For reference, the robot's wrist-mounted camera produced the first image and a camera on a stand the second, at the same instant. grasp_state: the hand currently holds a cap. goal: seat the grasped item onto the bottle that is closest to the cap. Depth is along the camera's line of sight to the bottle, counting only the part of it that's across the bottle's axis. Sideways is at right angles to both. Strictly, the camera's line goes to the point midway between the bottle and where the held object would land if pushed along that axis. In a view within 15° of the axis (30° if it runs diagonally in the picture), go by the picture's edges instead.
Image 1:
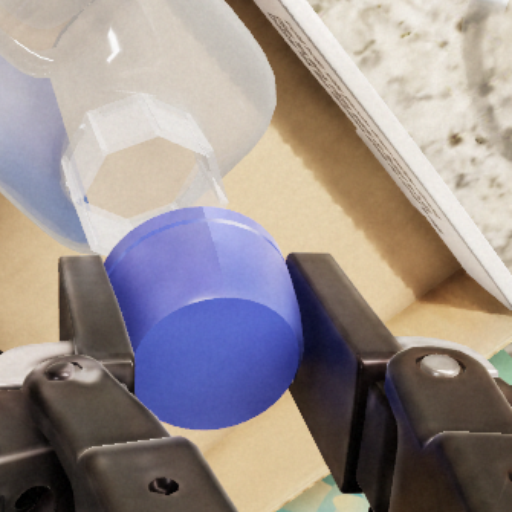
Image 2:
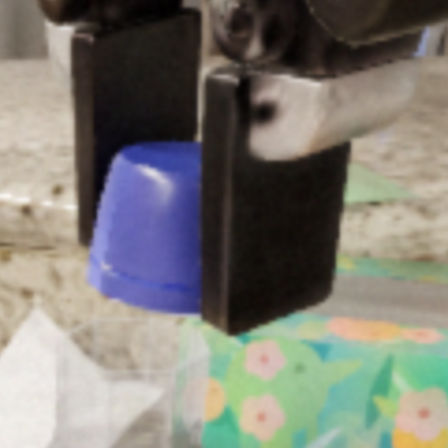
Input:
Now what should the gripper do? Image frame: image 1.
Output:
Swing the cap's rear end 3.7° to the right and 2.8° nearer to the camera, pivoting on its leading end. Move the cap 1.46 cm nearer to the camera. Then guide it straight on.
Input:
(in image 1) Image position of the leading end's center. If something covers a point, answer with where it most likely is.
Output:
(189, 285)
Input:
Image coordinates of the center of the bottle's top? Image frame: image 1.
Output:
(151, 201)
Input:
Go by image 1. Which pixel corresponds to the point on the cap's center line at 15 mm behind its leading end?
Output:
(207, 339)
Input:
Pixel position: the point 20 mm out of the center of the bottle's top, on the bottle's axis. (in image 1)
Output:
(177, 258)
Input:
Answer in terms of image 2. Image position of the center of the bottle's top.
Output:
(130, 343)
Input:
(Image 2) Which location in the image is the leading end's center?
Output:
(177, 286)
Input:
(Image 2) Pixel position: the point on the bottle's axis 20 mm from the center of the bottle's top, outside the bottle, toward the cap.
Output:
(137, 223)
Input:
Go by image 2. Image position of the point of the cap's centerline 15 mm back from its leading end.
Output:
(192, 198)
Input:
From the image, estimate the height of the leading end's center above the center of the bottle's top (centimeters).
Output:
0.54 cm
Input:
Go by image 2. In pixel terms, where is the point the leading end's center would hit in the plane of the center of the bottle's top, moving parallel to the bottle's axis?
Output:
(175, 316)
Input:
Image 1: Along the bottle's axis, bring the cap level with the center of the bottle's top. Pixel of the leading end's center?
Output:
(182, 270)
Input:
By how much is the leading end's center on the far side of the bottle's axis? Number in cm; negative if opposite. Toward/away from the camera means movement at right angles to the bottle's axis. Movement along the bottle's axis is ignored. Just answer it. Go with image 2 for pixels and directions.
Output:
1.27
